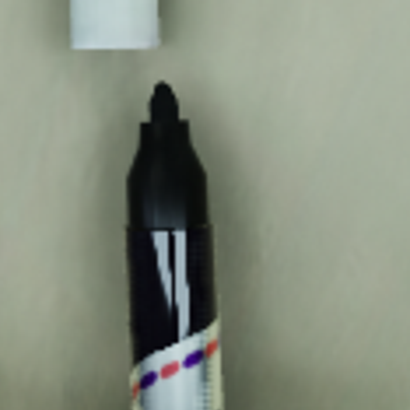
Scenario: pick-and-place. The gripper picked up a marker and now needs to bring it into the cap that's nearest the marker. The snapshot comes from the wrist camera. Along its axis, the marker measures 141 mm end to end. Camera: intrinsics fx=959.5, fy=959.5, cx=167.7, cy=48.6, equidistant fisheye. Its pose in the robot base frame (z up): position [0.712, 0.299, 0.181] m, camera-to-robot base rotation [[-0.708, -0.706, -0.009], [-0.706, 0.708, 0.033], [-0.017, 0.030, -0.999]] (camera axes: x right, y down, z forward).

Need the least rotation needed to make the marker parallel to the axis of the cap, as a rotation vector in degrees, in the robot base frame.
[-4, -4, -1]

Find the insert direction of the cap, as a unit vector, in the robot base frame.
[0.73, -0.69, 0.00]

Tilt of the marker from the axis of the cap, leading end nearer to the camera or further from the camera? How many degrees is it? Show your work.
Leading end at [162, 80]
50 mm back along its center line: [176, 383]
If it were straight, that would be at [171, 374]
The difference has a component of 10.1 px nearer to the camera
At about 2.13 px/mm, that's 10.1 / 2.13 = 4.7 mm
Its rear end leans asin(4.7 / 50) = 5° that way, so its leading end points further from the camera
=> Further, 5°
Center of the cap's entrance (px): [115, 47]
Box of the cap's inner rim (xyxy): [73, 46, 157, 49]
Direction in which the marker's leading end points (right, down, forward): [-0.05, -1.00, 0.07]
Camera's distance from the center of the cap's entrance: 15.9 cm
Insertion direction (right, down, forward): [-0.03, -1.00, -0.03]
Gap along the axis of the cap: 5.5 mm
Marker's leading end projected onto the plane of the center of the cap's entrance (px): [161, 46]
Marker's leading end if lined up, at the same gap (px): [116, 80]
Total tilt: 5°
